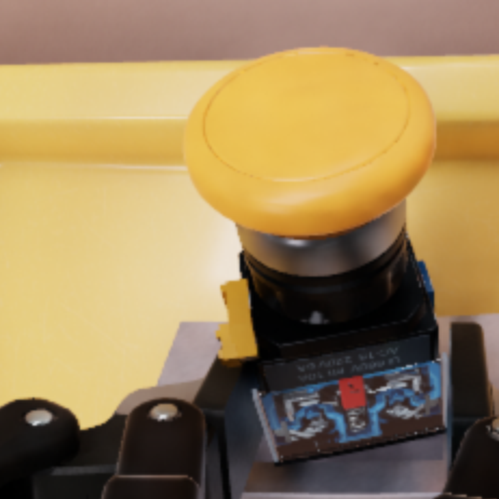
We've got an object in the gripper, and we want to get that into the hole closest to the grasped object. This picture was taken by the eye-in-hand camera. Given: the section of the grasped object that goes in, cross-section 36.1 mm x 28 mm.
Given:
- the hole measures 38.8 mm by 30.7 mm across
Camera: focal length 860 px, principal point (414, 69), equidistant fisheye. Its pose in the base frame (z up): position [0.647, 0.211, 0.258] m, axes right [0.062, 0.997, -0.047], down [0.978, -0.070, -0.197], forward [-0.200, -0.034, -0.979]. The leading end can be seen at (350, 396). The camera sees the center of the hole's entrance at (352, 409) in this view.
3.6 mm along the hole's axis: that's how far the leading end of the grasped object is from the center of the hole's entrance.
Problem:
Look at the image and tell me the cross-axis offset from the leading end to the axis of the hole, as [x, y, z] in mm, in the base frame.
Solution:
[0.2, 0.0, 0.3]
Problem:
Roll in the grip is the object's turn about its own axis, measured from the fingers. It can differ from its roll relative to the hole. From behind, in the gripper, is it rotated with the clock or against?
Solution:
against
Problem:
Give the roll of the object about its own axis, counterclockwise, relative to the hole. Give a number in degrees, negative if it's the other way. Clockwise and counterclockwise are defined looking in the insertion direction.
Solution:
14
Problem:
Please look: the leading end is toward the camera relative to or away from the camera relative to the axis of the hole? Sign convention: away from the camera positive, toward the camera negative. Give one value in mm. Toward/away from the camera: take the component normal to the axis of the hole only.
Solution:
0.3
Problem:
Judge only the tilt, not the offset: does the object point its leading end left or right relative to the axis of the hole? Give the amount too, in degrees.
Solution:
0 degrees
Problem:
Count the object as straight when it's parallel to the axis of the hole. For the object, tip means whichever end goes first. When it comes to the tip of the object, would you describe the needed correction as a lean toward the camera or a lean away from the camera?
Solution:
Toward
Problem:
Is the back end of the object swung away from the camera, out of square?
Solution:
No
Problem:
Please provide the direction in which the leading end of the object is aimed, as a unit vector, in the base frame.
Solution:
[0.68, -0.04, -0.73]
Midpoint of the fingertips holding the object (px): (358, 364)
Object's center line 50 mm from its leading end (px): (324, 235)
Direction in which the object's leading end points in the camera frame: [0.04, 0.82, 0.58]
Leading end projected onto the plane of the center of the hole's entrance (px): (352, 408)
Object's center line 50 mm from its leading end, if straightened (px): (317, 197)
